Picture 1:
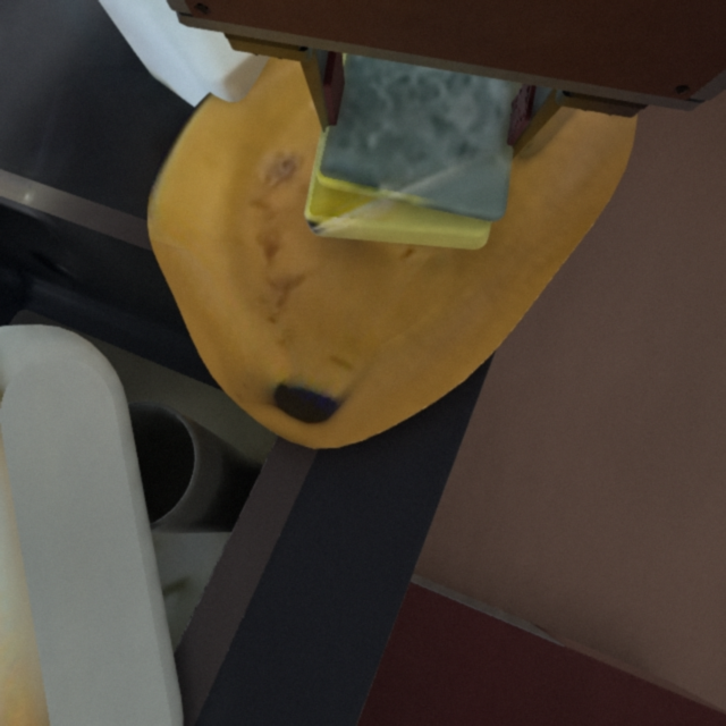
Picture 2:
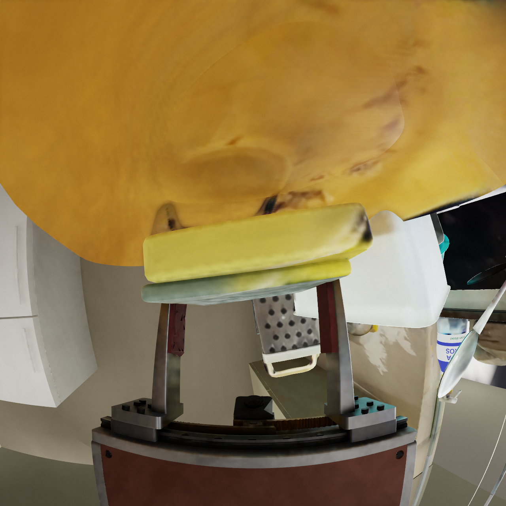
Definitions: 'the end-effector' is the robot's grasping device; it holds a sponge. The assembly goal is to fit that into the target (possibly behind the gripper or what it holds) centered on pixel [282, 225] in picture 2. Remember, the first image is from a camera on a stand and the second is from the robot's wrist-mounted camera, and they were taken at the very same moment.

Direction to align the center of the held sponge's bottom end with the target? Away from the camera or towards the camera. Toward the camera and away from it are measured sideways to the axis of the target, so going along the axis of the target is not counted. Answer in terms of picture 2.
towards
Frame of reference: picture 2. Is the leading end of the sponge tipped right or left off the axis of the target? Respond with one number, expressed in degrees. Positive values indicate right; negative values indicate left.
-1.1
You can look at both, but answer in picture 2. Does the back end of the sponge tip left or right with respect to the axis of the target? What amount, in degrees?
right, 1.1°
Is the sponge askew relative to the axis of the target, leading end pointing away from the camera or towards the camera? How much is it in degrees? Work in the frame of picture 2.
away, 7.2°
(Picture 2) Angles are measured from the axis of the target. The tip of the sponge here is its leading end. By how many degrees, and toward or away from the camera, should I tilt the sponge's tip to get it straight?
7.2 degrees, toward the camera.
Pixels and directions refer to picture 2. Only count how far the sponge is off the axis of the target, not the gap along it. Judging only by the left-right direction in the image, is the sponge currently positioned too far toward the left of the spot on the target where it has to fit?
Yes
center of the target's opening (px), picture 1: x=379, y=167
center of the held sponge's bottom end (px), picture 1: x=415, y=129
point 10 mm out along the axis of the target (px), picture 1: x=377, y=153
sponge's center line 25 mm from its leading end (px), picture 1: x=414, y=92
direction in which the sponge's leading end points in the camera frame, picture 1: [0.12, 0.20, 0.97]
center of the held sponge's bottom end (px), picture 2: x=254, y=251
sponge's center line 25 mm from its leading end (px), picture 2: x=261, y=296
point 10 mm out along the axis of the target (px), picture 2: x=285, y=244
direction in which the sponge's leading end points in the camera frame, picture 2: [-0.15, -0.97, 0.20]
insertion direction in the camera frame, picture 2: [-0.15, -0.99, 0.08]
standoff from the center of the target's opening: 10.1 mm
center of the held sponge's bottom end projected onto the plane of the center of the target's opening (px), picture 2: x=251, y=234
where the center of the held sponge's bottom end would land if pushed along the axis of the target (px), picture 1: x=415, y=144
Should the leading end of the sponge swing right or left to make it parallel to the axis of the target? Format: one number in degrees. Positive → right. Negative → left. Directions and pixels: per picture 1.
-1.9
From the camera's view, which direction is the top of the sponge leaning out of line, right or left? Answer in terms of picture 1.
Left
